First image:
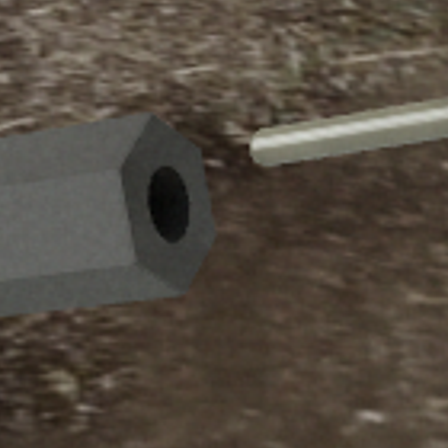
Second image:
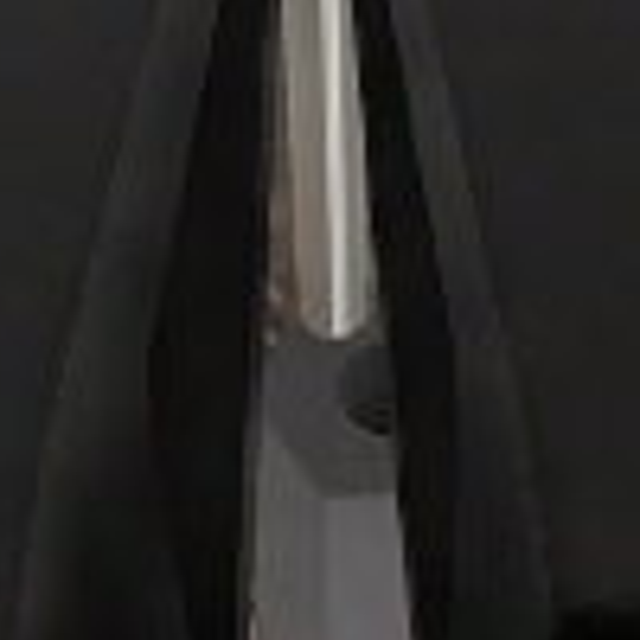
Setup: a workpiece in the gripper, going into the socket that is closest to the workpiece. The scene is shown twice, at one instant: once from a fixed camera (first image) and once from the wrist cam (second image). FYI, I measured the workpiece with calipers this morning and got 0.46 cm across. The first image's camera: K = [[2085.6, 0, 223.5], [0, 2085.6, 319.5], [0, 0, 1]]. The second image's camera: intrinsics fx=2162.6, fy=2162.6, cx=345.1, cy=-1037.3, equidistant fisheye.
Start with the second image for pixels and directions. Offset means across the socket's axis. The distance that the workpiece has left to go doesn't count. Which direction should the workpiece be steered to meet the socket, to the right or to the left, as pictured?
It should be steered to the right.
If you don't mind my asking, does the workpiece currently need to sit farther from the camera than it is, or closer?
farther
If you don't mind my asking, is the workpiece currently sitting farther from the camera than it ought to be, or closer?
closer
